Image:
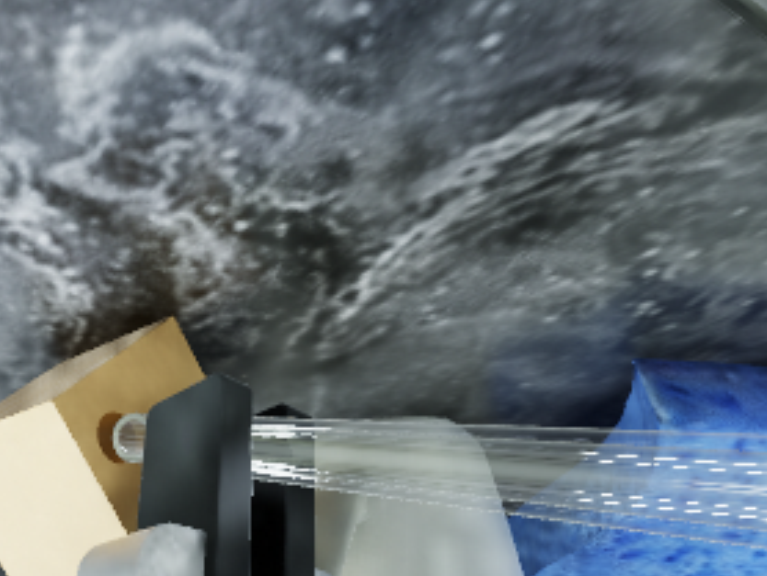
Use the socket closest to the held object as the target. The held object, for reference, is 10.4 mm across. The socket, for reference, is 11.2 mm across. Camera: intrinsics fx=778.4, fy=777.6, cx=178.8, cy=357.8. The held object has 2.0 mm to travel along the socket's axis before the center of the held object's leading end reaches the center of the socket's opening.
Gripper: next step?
Swing the held object's rear end 11.1° toward the top of the picture and 17.1° to the far side, pivoting on its leading end. Shift the held object 0.9 mm toward the top of the picture and 2.5 mm to the near side. Then guide it straight in.
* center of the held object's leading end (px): (133, 437)
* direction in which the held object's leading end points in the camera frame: [-0.56, 0.04, 0.82]
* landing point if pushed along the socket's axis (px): (126, 439)
